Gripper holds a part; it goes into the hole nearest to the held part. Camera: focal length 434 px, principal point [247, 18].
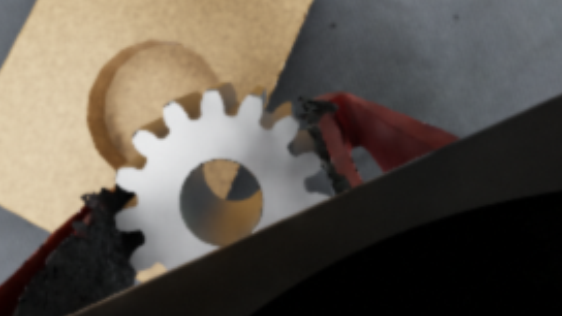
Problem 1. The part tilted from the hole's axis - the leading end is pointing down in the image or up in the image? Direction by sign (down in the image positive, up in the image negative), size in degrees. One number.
-4
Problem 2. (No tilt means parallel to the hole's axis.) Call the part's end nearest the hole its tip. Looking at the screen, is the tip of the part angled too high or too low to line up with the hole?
Too high
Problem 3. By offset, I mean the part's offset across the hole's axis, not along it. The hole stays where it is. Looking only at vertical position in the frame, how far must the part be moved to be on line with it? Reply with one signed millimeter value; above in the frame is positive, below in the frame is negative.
+12.9 mm
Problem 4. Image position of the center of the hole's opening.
[155, 109]
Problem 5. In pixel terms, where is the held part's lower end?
[234, 168]
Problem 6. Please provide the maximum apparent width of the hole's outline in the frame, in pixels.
143 px
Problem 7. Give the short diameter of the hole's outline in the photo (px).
136 px
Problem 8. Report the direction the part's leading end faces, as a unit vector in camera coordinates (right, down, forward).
[0.07, 0.09, 0.99]
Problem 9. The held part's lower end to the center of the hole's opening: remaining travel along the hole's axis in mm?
32.1 mm
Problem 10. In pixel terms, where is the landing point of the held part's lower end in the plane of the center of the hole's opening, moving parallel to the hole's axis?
[243, 150]
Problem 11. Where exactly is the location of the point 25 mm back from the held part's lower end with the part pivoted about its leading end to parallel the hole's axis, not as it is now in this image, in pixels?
[223, 191]
